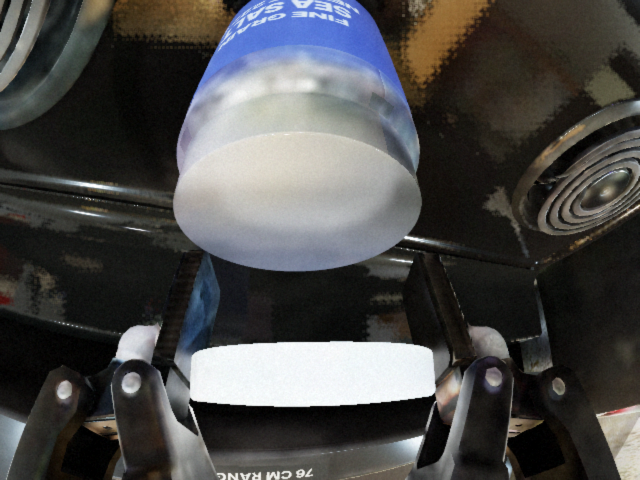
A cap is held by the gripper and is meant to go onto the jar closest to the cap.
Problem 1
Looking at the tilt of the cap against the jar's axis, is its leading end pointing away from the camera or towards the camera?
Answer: Away
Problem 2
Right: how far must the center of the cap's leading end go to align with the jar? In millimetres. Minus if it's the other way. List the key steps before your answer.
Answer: Leading end at [312, 365], jar at [297, 227]
Gap along the axis ≈ 29.5 mm
Pushed straight on, it lands at [309, 268]
Its miss has a component of 10.8 px right
Scale that way ≈ 3.69 px/mm
Offset = 10.8 / 3.69 = 2.9 mm
Answer: -2.9
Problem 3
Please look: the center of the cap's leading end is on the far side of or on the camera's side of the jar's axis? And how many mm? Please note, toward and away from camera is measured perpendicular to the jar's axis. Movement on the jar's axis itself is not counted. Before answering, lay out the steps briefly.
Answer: Leading end at [312, 365], jar at [297, 227]
Gap along the axis ≈ 29.5 mm
Pushed straight on, it lands at [309, 268]
Its miss has a component of 40.5 px away from the camera
Scale that way ≈ 1.59 px/mm
Offset = 40.5 / 1.59 = 25.5 mm
Answer: Far side, 25.5 mm
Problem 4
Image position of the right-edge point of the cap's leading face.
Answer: [424, 357]
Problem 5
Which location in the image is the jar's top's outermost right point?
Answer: [417, 226]
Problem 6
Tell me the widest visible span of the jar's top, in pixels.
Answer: 251 px
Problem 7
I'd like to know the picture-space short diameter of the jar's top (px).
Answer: 138 px
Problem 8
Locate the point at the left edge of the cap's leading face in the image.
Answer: [198, 361]
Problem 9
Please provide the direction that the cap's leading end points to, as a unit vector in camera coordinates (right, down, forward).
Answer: [-0.03, -0.85, 0.52]
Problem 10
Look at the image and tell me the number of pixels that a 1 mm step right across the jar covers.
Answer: 4.3
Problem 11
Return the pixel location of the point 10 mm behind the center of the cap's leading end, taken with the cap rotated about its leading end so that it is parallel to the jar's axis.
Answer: [313, 400]
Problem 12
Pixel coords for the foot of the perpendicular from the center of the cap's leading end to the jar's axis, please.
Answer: [299, 356]
